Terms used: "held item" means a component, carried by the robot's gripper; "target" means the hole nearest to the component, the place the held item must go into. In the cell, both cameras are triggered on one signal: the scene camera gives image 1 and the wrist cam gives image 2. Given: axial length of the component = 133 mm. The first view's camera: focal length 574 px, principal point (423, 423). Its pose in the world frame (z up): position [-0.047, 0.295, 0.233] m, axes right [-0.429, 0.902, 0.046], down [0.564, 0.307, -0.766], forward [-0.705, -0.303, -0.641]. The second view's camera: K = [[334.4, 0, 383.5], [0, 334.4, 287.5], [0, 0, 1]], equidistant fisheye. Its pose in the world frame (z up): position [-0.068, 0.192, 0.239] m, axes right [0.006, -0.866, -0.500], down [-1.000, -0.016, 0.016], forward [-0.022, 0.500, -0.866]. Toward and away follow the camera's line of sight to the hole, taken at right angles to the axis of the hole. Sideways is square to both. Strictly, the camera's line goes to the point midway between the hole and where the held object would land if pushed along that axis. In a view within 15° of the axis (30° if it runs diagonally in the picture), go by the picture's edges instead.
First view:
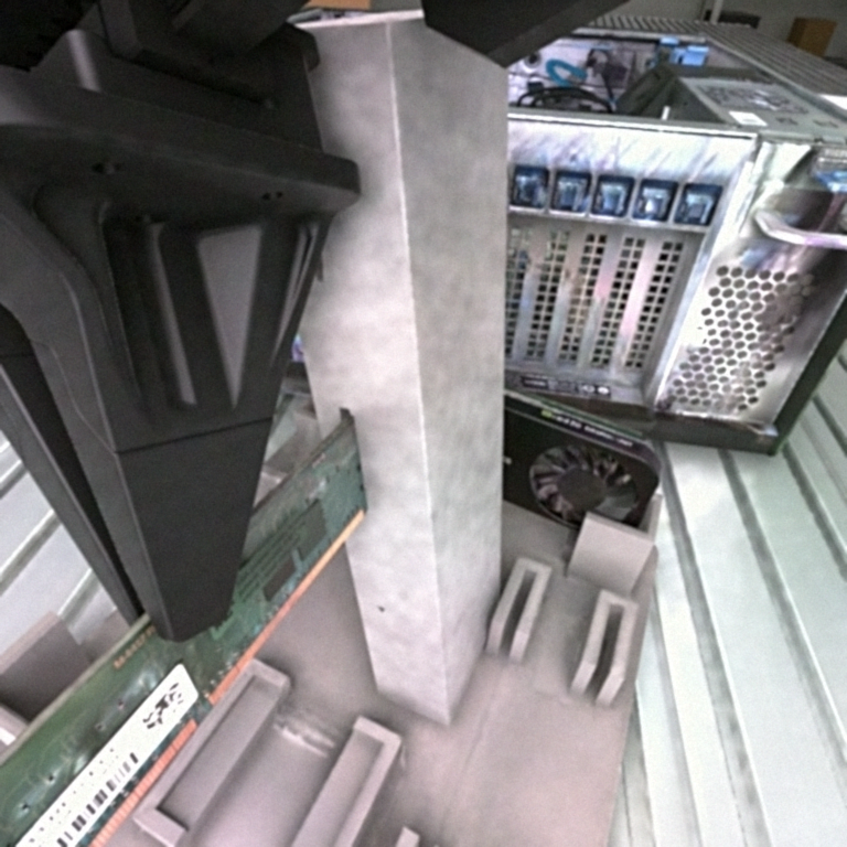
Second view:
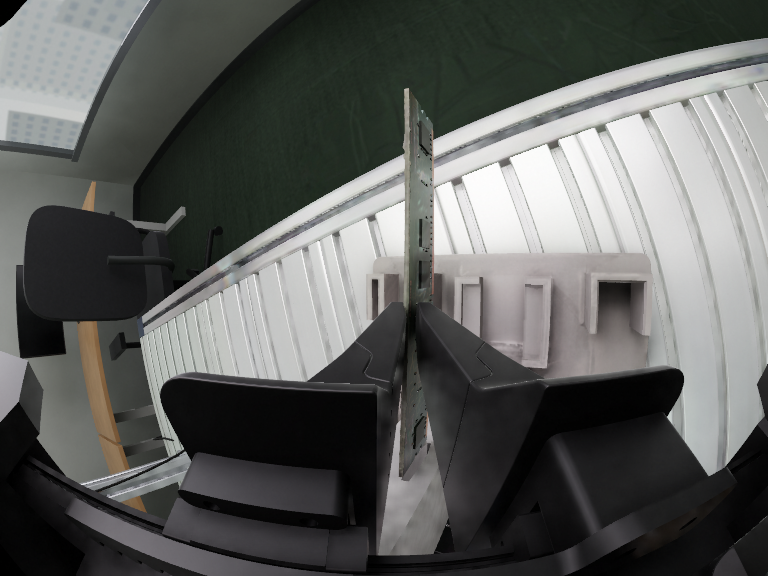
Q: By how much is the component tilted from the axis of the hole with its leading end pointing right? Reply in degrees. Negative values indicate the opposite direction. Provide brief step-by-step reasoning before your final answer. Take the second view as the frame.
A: Leading end at (414, 456)
50 mm back along its center line: (419, 333)
If it were straight, that would be at (418, 333)
The difference has a component of 1.5 px right
At about 2.82 px/mm, that's 1.5 / 2.82 = 0.5 mm
Its tail end leans asin(0.5 / 50) = 1° that way, so its leading end points left
Final answer: -1
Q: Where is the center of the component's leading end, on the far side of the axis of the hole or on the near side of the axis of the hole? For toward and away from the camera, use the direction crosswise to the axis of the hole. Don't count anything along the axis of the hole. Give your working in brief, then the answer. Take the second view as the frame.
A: The second view: leading end at (414, 456), hole at (418, 460)
The first view: leading end at (359, 465), hole at (353, 458)
Let g be the gap along the axis, d the offset away from the second view's camera, and s the offset to the right in the second view
s ≈ -1.5 mm
In the second view it looks 1.4 mm out along the axis: 0.86 g + 0.51 d = 1.4
In the first view it looks 2.2 mm across the axis (right is positive): 0.8 d - 0.6 s = 2.2
Solving: g = 0.7 mm, d = 1.6 mm
Final answer: Far side
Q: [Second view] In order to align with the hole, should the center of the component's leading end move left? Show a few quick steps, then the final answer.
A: Leading end at (414, 456), hole at (418, 460)
Gap along the axis ≈ 0.6 mm
Pushed straight in, it lands at (414, 458)
Its miss has a component of 3.9 px left
Scale that way ≈ 2.56 px/mm
Offset = 3.9 / 2.56 = 1.5 mm
Final answer: No
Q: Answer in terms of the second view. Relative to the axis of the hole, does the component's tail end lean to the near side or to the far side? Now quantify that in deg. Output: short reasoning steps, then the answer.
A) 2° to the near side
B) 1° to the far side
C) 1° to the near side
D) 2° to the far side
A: If it were straight, the component would be seen about 60° from end-on
It's seen about 58° from end-on
Its tail end leans 60 - 58 = 2° to the near side, so its leading end points to the far side
Final answer: A
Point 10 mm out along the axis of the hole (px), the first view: (332, 483)
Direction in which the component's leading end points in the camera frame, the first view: [0.45, -0.54, 0.71]
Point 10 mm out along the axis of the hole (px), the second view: (419, 438)
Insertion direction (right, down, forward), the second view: [-0.01, 1.00, 0.02]
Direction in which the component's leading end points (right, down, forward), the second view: [-0.01, 1.00, 0.05]
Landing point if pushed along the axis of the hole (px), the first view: (360, 463)
